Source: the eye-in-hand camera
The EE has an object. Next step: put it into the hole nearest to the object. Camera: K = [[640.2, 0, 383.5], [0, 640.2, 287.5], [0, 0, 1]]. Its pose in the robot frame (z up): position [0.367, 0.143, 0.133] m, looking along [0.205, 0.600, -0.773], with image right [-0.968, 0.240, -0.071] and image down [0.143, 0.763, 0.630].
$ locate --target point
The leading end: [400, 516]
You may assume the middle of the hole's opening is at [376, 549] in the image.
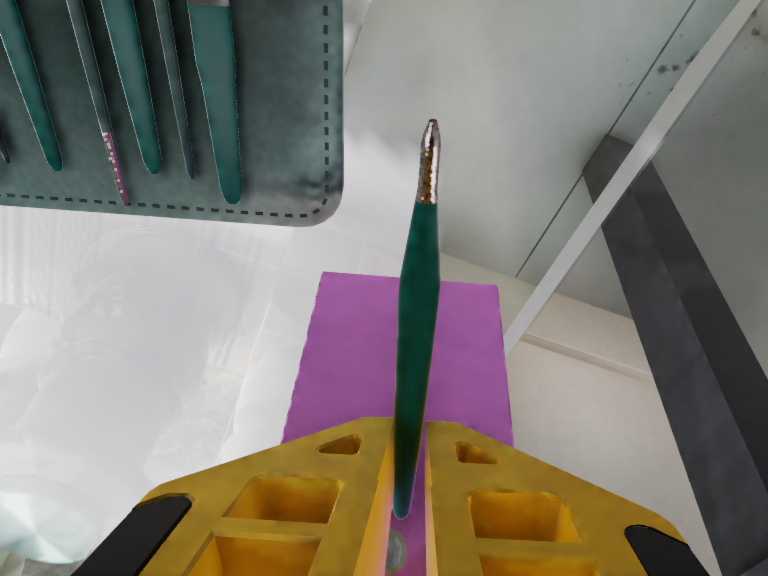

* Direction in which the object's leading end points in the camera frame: [-0.03, 0.76, 0.65]
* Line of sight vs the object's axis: 30°
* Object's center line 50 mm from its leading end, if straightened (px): [425, 295]
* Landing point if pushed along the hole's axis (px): [398, 540]
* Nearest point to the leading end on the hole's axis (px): [378, 524]
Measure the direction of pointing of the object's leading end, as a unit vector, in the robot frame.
[0.27, 0.96, -0.03]
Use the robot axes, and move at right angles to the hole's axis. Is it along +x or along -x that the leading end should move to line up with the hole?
+x
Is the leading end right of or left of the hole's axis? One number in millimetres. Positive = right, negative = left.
3.7
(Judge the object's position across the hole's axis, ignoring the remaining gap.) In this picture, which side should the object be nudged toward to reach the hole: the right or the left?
It should be nudged toward the left.
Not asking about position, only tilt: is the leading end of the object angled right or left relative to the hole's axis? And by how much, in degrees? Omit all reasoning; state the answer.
Right, 1°
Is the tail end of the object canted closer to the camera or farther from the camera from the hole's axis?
Closer
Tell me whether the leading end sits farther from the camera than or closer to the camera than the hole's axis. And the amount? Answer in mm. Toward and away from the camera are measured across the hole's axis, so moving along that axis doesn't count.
Farther, 2.1 mm
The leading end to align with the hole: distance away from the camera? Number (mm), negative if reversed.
-2.1
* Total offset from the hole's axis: 4.3 mm
